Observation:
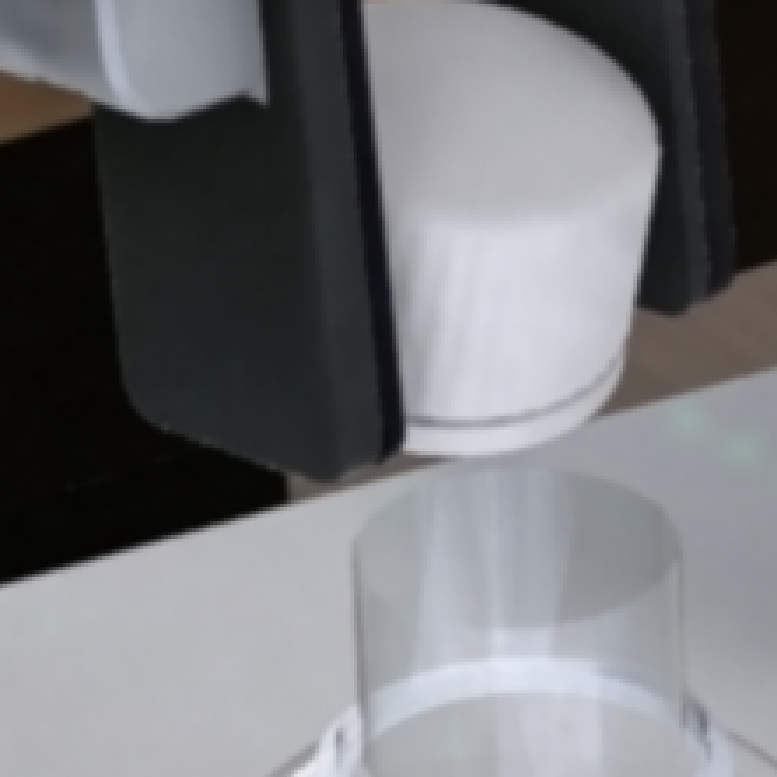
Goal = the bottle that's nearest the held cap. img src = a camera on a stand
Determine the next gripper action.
Swing the held cap's top 10 deg left and 10 deg away from the camera, pivoting on its leading end. Shift the held cap 5.8 mm right and 3.4 mm toward the camera. Then guide it straight on.
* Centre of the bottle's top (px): (514, 546)
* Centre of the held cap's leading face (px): (419, 327)
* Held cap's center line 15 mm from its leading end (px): (451, 146)
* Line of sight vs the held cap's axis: 53 deg
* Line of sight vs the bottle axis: 61 deg
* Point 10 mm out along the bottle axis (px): (510, 415)
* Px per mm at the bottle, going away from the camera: 7.2
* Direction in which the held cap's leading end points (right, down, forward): [-0.13, 0.76, 0.63]
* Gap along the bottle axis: 15.1 mm
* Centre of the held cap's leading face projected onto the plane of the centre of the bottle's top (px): (427, 525)
